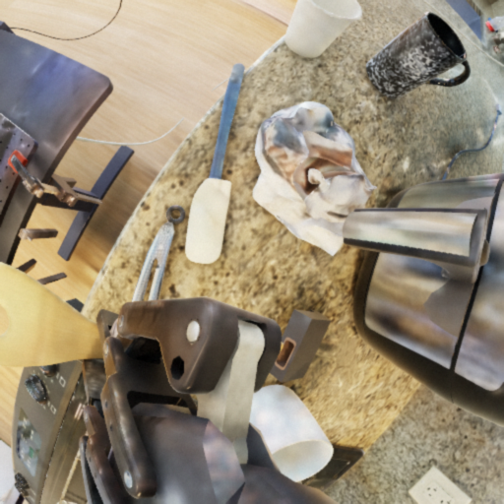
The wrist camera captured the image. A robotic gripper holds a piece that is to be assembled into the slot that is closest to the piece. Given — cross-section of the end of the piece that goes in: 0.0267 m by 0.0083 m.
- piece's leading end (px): (277, 351)
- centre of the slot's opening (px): (285, 353)
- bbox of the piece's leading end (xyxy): [271, 341, 284, 361]
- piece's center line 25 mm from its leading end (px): (265, 352)
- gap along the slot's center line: 9.9 mm
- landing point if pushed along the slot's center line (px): (283, 351)

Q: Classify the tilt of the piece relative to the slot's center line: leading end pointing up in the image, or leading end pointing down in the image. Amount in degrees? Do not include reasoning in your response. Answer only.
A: 1° down

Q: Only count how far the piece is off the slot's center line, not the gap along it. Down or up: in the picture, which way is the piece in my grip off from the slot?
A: up

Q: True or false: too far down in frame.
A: False

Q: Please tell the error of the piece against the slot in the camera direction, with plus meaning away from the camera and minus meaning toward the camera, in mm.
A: +2.6 mm

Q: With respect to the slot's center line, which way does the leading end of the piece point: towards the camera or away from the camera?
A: away

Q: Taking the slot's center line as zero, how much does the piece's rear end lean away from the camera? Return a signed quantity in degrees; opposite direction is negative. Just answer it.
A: -6
